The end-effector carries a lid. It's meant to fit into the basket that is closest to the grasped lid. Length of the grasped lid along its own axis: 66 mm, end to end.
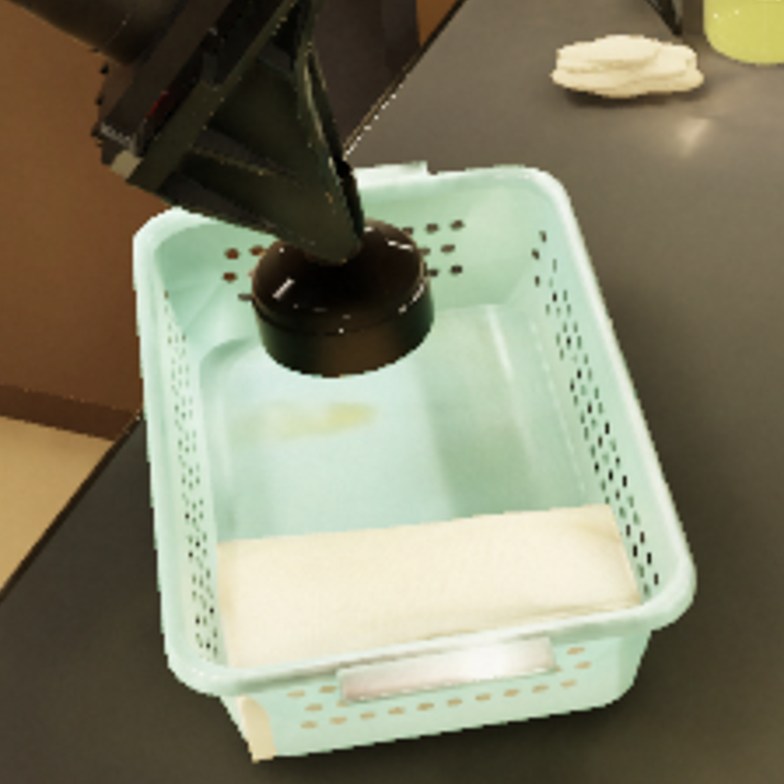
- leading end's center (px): [347, 323]
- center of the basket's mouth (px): [388, 388]
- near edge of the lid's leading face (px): [353, 377]
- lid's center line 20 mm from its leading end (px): [338, 280]
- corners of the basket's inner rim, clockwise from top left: [142, 216], [546, 165], [691, 599], [183, 677]
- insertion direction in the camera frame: [0.01, 0.73, 0.68]
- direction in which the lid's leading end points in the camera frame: [0.08, 0.72, 0.68]
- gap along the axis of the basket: 11.8 mm
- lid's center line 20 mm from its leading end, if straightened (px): [342, 279]
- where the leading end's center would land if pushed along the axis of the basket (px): [350, 348]
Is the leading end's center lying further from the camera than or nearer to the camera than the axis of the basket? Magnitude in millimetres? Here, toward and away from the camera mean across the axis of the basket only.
further, 25.9 mm
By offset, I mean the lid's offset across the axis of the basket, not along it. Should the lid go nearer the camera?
Yes
